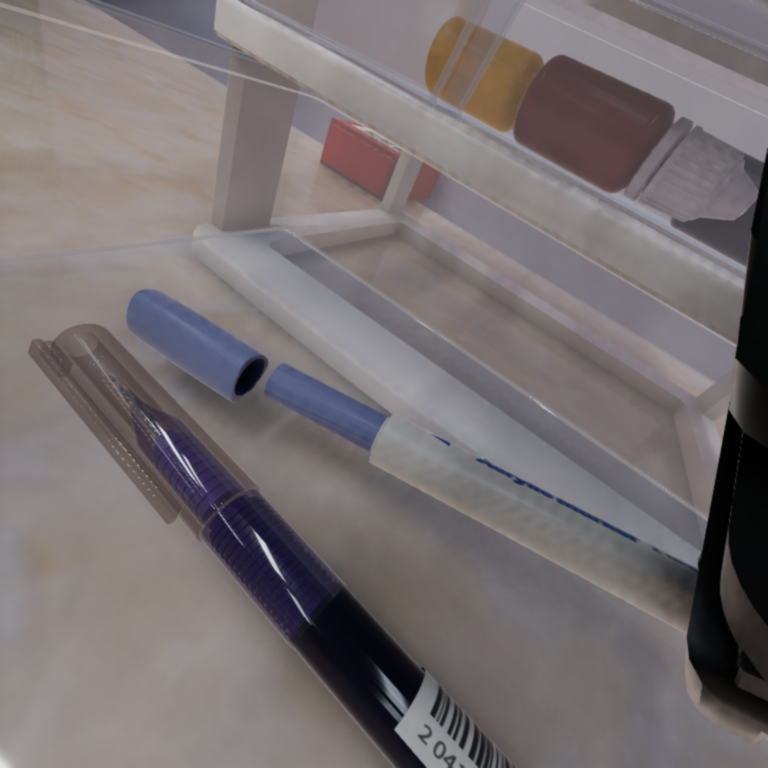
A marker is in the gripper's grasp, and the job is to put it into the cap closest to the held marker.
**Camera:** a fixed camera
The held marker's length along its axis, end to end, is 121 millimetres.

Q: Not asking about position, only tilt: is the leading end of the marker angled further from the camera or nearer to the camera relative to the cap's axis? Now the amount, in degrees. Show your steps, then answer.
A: If it were straight, the marker would be seen about 72° from end-on
It's seen about 68° from end-on
Its back end leans 72 - 68 = 4° nearer to the camera, so its leading end points further from the camera
Answer: 4 deg further
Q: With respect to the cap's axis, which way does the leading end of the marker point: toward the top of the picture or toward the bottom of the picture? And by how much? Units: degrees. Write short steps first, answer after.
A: Leading end at x=276, y=380
50 mm back along its center line: x=471, y=483
If it were straight, that would be at x=460, y=499
The difference has a component of 19.0 px toward the top of the picture
At about 4.59 px/mm, that's 19.0 / 4.59 = 4.1 mm
Its back end leans asin(4.1 / 50) = 5° that way, so its leading end points toward the bottom of the picture
Answer: 5 deg down
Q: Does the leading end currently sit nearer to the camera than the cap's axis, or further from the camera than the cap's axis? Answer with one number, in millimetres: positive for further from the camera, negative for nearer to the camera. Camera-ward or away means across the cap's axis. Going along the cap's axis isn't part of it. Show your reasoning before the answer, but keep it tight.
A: Leading end at x=276, y=380, cap at x=250, y=377
Gap along the axis ≈ 4.4 mm
Pushed straight in, it lands at x=261, y=370
Its miss has a component of 5.7 px further from the camera
Scale that way ≈ 1.64 px/mm
Offset = 5.7 / 1.64 = 3.5 mm
Answer: +3.5
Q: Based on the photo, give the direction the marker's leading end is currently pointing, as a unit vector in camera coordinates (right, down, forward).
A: [-0.88, -0.44, 0.15]
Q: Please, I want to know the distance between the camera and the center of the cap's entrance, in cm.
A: 9.3 cm
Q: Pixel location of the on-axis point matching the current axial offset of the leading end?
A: x=265, y=387
